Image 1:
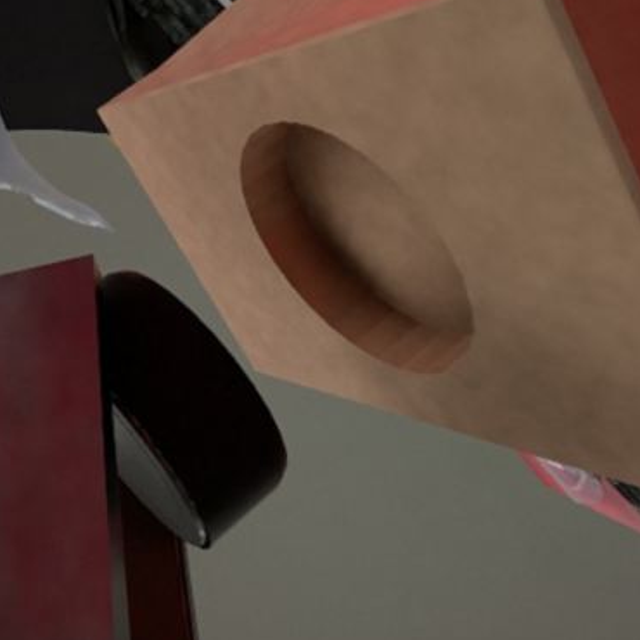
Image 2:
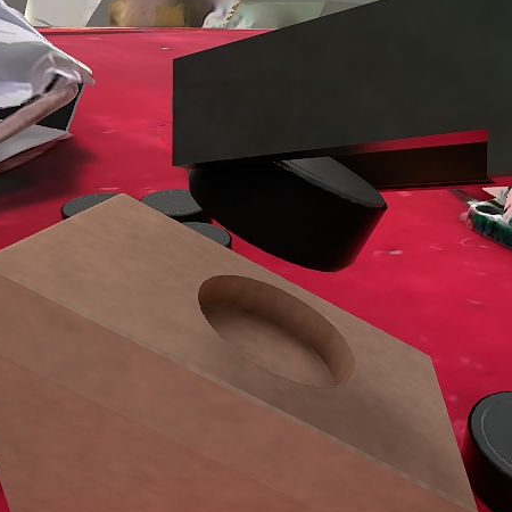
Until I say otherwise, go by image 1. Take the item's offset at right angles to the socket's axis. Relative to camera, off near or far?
Far
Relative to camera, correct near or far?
Near
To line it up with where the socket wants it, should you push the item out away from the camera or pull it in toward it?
Pull in
